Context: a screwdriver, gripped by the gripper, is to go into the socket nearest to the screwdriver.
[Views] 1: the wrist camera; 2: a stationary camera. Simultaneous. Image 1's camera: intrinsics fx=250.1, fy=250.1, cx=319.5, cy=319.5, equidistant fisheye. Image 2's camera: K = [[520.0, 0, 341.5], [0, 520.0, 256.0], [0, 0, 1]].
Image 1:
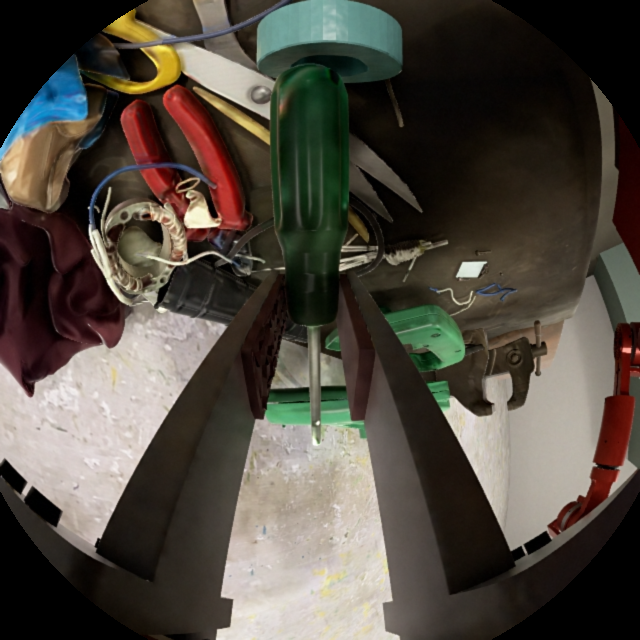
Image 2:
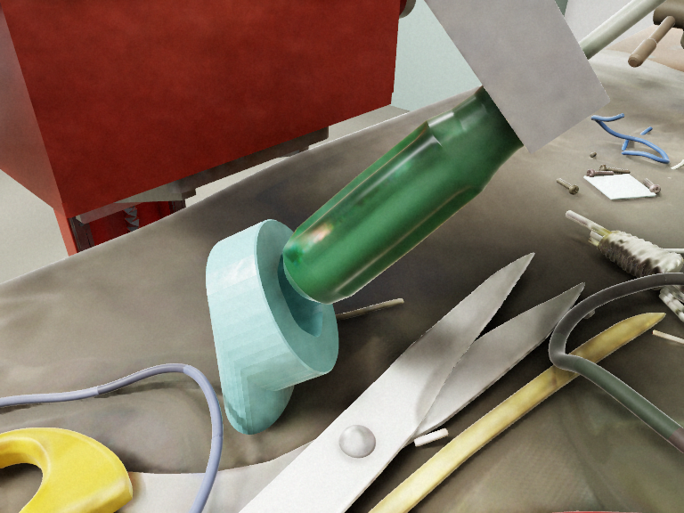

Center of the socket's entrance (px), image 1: (329, 67)
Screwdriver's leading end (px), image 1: (309, 71)
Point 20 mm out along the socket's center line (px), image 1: (329, 109)
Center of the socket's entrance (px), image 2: (301, 294)
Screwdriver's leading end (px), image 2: (298, 282)
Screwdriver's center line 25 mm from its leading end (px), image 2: (354, 236)
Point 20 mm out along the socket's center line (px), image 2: (352, 273)
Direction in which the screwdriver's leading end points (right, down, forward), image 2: [-0.72, 0.58, 0.39]
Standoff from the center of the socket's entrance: 5.3 mm
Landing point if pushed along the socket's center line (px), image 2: (285, 287)
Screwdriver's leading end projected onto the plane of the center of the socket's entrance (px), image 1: (309, 59)

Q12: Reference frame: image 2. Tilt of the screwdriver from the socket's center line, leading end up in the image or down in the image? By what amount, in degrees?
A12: Down, 14.6 degrees

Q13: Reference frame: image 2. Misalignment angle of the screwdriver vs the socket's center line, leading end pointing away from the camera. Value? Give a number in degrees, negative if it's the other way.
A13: +8.2

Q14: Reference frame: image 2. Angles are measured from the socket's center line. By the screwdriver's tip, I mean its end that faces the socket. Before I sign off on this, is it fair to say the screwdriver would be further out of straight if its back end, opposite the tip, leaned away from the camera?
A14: No

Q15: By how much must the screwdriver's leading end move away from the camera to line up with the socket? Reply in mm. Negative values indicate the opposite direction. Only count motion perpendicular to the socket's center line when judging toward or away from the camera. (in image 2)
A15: +11.6

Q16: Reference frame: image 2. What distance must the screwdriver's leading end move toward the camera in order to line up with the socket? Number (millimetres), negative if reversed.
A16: -11.6

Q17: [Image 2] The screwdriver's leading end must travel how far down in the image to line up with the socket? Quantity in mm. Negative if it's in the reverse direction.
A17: +4.1
